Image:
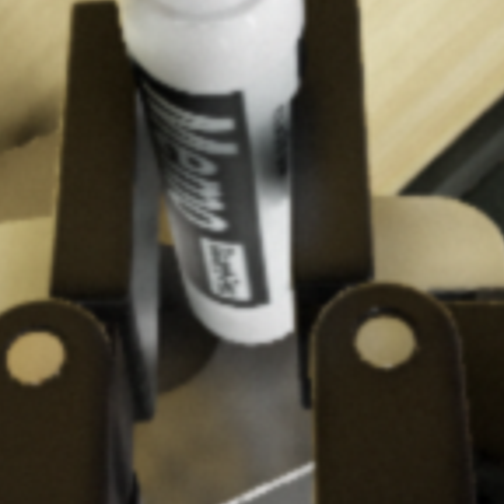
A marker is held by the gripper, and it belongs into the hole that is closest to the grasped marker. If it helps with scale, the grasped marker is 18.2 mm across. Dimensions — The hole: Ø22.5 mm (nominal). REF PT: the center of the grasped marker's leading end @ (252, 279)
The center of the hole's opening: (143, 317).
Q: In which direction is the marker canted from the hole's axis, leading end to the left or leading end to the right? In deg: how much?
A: 1.3 deg right
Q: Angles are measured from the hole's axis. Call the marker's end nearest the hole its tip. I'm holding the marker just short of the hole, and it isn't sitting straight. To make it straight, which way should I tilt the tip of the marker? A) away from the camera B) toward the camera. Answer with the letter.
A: B
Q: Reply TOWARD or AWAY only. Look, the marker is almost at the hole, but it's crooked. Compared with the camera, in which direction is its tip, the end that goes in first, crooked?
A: AWAY
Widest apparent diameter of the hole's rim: 163 px
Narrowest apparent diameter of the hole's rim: 153 px
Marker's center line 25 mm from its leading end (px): (243, 217)
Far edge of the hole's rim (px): (130, 243)
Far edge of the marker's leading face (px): (239, 216)
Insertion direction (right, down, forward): [0.05, 0.52, 0.85]
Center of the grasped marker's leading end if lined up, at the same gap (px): (137, 297)
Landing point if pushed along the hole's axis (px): (254, 299)
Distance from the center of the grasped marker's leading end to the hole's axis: 0.016 m
